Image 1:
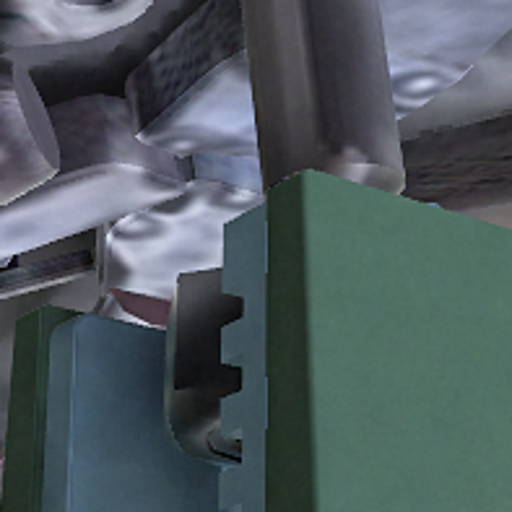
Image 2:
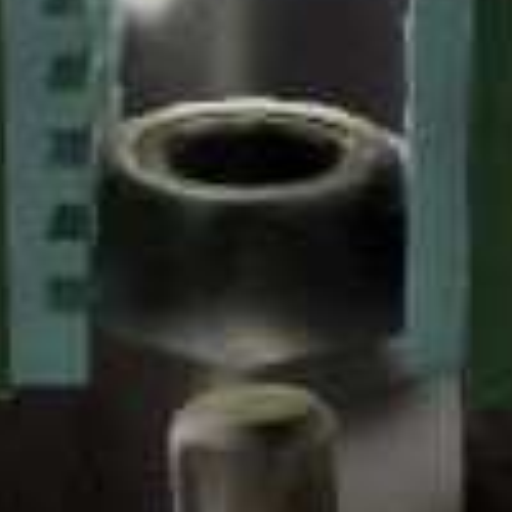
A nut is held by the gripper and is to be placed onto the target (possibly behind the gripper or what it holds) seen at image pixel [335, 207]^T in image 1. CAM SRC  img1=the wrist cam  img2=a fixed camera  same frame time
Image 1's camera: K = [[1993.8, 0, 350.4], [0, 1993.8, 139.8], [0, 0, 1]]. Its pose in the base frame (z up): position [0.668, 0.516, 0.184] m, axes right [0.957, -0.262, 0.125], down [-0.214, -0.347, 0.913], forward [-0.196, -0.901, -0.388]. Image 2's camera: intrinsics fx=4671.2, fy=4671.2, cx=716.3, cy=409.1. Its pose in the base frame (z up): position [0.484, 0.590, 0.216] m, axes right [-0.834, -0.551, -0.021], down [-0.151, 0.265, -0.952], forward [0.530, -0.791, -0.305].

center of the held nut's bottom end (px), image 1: (309, 308)
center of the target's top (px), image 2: (252, 403)
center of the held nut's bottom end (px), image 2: (249, 297)
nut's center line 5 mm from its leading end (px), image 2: (249, 211)
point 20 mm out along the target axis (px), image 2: (233, 48)
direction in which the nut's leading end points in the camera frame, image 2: [-0.04, 0.91, 0.41]
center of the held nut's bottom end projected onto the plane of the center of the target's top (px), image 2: (256, 419)
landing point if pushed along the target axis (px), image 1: (296, 203)
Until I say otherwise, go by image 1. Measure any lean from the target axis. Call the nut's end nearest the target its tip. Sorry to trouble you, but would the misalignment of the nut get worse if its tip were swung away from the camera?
Yes
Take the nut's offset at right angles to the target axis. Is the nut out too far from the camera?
No
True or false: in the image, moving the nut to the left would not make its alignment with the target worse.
False
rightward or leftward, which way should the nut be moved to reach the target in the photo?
rightward
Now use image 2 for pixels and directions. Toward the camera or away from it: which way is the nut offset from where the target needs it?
Toward
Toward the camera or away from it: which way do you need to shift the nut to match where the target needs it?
Away
